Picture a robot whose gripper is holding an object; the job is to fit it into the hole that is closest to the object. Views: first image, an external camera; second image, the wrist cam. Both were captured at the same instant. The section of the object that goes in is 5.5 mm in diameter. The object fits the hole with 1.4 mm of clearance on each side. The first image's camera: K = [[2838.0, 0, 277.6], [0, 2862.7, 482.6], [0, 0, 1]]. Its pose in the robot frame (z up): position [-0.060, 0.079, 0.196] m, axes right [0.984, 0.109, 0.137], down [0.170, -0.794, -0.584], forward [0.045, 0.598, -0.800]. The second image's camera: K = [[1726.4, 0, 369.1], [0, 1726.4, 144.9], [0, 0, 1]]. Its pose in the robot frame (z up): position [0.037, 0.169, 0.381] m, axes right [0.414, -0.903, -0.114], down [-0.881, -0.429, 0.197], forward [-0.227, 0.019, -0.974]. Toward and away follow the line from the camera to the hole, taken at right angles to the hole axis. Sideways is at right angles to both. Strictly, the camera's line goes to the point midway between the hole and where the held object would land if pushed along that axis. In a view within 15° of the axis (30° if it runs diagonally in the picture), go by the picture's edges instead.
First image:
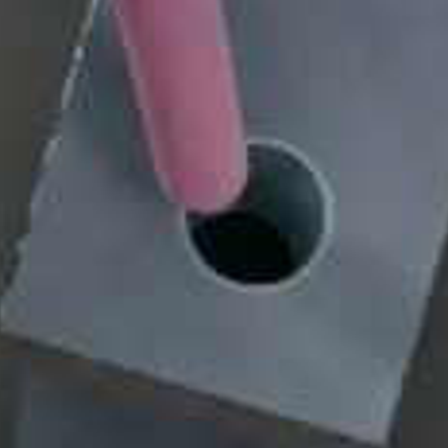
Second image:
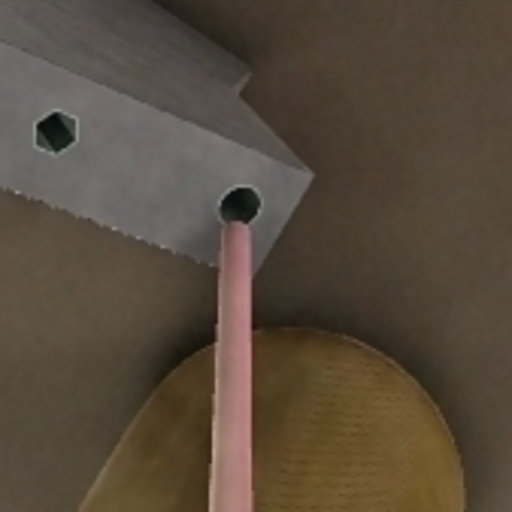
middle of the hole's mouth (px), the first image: (256, 214)
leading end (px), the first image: (206, 182)
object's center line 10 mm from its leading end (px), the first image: (187, 96)
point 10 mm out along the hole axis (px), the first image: (263, 195)
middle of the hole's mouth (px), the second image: (239, 206)
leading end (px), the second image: (235, 229)
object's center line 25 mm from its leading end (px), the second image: (234, 302)
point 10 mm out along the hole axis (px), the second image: (260, 230)
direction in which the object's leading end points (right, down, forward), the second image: [-0.06, -0.46, 0.89]
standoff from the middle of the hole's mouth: 3.5 mm
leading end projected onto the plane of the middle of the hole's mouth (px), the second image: (228, 221)
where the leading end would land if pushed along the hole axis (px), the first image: (204, 189)

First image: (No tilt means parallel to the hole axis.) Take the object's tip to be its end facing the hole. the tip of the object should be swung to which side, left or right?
left

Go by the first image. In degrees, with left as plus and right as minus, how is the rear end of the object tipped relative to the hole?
+7°

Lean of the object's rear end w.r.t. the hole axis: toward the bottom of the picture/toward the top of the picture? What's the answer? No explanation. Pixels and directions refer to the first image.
up

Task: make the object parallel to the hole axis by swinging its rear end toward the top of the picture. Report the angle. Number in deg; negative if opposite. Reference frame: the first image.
-21

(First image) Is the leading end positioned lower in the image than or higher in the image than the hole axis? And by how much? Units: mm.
higher, 1.5 mm

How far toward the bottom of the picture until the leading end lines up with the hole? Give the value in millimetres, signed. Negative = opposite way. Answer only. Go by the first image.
1.5

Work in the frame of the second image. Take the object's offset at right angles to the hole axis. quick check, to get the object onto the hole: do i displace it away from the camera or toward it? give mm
toward the camera, 0.9 mm

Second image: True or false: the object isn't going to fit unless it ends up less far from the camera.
True
